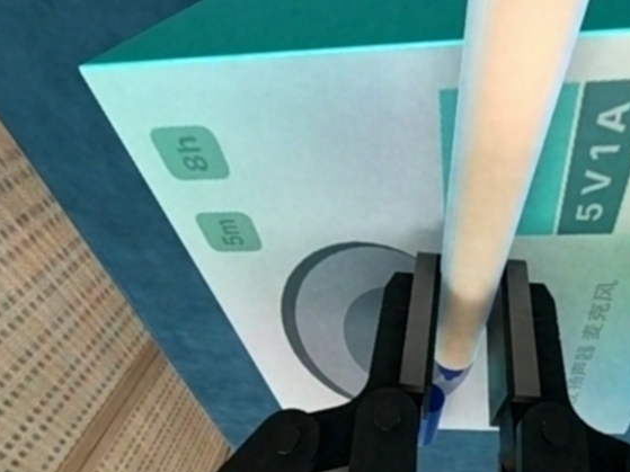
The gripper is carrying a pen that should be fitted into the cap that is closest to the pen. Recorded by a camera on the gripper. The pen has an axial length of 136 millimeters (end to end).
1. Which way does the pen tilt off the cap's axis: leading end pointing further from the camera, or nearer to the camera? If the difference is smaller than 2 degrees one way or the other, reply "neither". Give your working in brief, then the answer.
If it were straight, the pen would be seen about 35° from end-on
It's seen about 23° from end-on
Its rear end leans 35 - 23 = 12° nearer to the camera, so its leading end points further from the camera
Answer: Further
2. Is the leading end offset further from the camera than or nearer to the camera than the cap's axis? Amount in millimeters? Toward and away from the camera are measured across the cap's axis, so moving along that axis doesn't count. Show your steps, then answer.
Leading end at (448, 375), cap at (427, 397)
Gap along the axis ≈ 13.0 mm
Pushed straight in, it lands at (444, 394)
Its miss has a component of 6.2 px further from the camera
Scale that way ≈ 2.17 px/mm
Offset = 6.2 / 2.17 = 2.9 mm
Answer: 2.9 mm further
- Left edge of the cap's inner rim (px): (411, 393)
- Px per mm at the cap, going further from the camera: 2.2
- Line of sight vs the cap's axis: 32 degrees
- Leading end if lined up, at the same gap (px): (430, 378)
